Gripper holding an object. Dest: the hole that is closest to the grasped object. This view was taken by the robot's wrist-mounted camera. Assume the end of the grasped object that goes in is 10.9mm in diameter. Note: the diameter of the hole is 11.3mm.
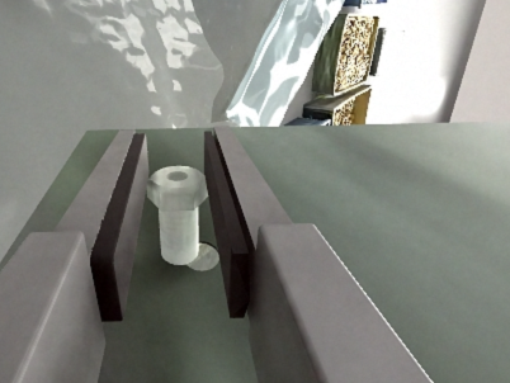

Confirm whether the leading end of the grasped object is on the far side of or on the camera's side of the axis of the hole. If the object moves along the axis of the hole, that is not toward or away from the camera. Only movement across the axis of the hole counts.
Camera's side

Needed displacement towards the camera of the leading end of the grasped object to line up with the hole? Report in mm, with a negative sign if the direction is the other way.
-3

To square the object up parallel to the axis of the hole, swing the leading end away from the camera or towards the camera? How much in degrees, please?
Away, 8.7 degrees

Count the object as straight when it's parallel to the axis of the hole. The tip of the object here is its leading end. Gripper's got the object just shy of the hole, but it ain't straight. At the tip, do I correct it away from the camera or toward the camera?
Away
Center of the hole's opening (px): (200, 255)
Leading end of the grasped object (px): (179, 253)
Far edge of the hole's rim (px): (200, 241)
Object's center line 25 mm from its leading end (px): (177, 176)
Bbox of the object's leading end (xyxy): [161, 241, 198, 266]
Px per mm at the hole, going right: 3.3
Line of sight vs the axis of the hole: 41.3 degrees
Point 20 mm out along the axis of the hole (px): (201, 204)
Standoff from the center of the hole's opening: 4 mm
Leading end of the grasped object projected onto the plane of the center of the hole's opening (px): (180, 261)
